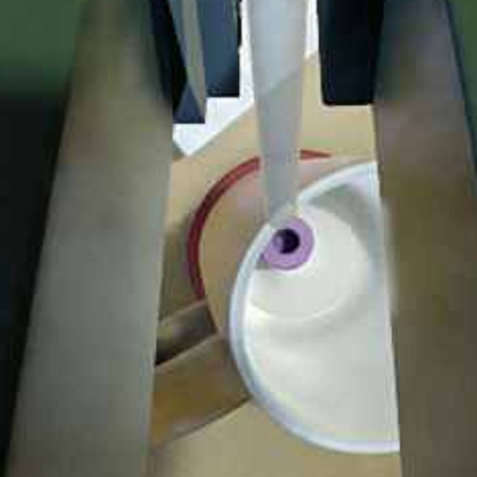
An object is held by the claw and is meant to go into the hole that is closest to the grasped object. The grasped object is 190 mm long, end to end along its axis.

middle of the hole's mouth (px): (285, 241)
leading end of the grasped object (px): (281, 215)
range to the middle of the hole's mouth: 33.0 cm
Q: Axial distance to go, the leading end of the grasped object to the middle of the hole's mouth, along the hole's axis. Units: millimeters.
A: Unclear from nearly end-on: about 93 to 127 mm. A look from the side would help.
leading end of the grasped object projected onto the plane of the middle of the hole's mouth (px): (286, 240)
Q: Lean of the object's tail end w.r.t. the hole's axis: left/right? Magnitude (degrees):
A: right, 1°
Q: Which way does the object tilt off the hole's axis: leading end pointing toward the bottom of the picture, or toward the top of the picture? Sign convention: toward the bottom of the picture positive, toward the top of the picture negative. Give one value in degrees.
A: 7
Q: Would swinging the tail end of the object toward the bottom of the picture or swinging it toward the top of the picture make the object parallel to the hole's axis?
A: down
